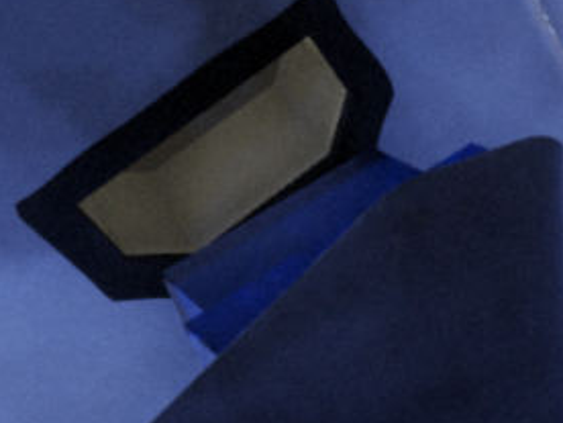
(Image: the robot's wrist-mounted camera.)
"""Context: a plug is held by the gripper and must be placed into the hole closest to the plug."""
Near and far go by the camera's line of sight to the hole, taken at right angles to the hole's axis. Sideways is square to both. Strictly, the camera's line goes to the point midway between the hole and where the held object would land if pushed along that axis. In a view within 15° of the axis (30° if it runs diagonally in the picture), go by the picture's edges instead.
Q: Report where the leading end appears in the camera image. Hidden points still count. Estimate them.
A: (290, 255)

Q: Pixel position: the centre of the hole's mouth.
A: (227, 165)

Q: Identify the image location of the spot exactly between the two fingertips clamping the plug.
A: (523, 261)

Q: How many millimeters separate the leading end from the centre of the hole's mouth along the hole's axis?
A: 4.0 mm

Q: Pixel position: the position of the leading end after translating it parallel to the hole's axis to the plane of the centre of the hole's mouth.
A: (269, 222)

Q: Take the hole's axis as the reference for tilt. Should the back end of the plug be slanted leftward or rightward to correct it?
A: It should be slanted leftward.

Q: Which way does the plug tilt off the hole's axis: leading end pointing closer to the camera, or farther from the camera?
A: Farther

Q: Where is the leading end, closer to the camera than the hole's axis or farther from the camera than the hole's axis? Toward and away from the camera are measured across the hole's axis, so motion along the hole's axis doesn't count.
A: Farther

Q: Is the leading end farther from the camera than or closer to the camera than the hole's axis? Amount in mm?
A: Farther, 6.3 mm
